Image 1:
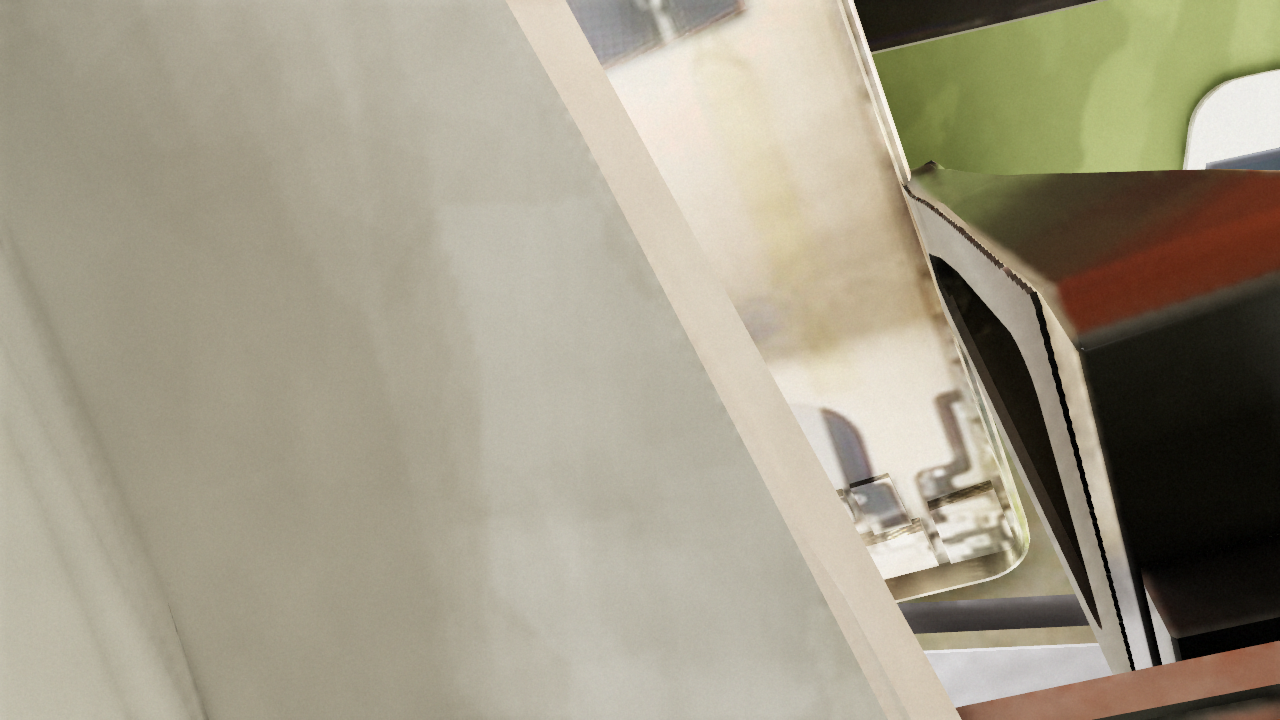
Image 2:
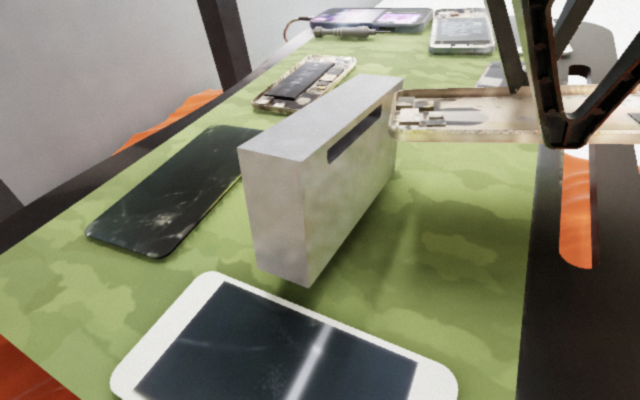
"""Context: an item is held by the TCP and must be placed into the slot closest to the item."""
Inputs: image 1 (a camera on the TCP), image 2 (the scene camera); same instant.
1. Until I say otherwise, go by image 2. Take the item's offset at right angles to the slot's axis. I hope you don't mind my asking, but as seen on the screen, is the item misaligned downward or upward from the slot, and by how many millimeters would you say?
Upward, 11.4 mm

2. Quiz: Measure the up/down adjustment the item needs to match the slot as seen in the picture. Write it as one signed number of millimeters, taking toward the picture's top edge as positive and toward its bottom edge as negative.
-11.4 mm

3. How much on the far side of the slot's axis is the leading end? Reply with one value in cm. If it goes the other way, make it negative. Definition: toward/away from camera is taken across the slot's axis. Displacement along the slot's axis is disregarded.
2.53

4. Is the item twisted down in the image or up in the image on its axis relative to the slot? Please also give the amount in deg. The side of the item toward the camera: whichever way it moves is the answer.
1° down

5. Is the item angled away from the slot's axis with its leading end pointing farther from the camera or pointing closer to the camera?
Closer

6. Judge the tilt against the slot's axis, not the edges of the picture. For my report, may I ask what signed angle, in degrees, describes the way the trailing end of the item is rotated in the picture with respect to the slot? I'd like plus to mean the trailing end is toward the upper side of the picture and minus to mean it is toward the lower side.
+9°

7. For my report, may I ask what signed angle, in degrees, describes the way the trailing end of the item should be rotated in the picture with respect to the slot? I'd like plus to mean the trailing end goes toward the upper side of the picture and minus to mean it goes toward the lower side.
-9°
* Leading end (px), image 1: (859, 600)
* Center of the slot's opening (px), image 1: (1011, 613)
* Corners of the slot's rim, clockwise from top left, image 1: (830, 607), (1194, 587), (1213, 619), (833, 637)
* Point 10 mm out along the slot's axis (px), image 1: (1012, 575)
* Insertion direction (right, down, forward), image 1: [0.19, 0.84, 0.51]
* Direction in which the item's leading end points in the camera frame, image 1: [0.44, 0.75, 0.50]
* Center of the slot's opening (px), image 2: (358, 130)
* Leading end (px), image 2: (390, 112)
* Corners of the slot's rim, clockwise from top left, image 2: (326, 150), (382, 103), (381, 116), (327, 166)
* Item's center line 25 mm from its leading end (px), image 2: (439, 112)
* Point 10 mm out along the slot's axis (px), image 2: (377, 134)
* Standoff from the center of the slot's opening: 0.69 cm
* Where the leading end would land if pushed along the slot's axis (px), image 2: (378, 110)
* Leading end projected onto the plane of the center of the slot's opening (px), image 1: (861, 625)

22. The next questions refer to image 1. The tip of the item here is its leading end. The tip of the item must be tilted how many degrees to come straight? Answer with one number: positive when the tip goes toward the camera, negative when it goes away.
+6°

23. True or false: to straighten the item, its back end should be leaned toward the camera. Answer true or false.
false
